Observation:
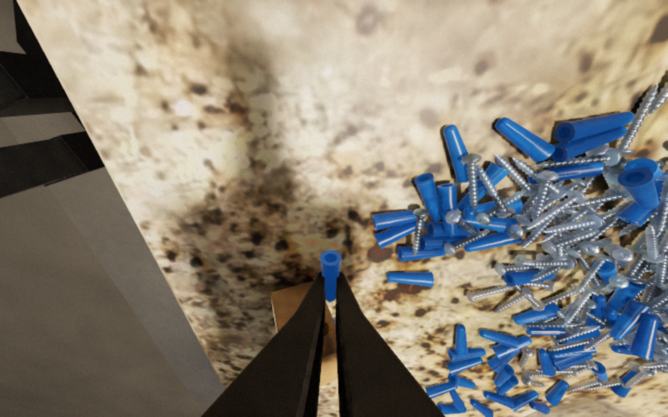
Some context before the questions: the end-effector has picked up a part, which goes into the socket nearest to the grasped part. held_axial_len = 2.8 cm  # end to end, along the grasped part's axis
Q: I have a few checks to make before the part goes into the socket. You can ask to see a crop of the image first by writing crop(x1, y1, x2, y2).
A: crop(230, 240, 380, 390)
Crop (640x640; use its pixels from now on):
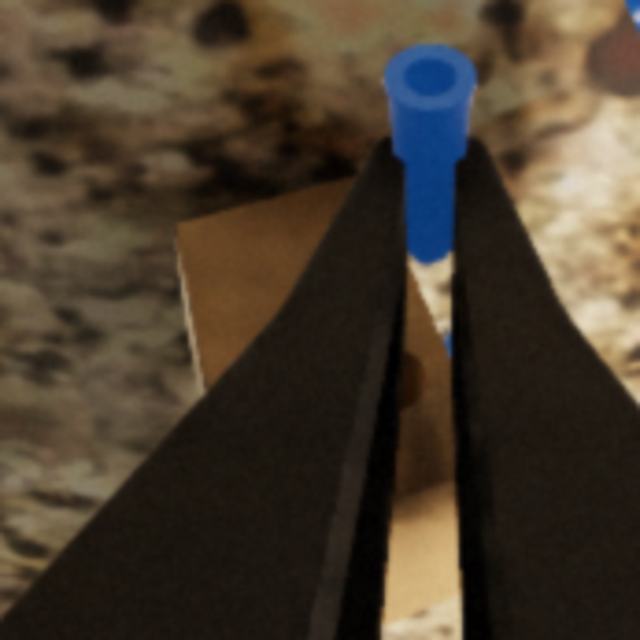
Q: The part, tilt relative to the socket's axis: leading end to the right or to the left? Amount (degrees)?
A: 1° right
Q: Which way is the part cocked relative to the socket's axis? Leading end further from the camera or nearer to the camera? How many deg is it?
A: 5° further
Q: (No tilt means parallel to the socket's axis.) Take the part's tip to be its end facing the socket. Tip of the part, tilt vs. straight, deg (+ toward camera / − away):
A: -5°
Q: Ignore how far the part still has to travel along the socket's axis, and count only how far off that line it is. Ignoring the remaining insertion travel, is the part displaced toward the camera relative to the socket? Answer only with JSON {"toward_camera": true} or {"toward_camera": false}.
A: {"toward_camera": false}
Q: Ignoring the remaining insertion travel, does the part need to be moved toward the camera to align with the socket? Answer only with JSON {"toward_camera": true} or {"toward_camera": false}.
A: {"toward_camera": true}
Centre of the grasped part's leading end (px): (429, 249)
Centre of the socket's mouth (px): (391, 379)
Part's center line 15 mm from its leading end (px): (429, 162)
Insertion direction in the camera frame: [-0.03, 0.89, 0.46]
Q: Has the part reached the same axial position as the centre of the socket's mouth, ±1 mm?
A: No
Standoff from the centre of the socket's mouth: 22.3 mm
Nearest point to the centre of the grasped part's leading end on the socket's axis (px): (392, 255)
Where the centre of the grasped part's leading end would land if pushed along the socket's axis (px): (425, 372)
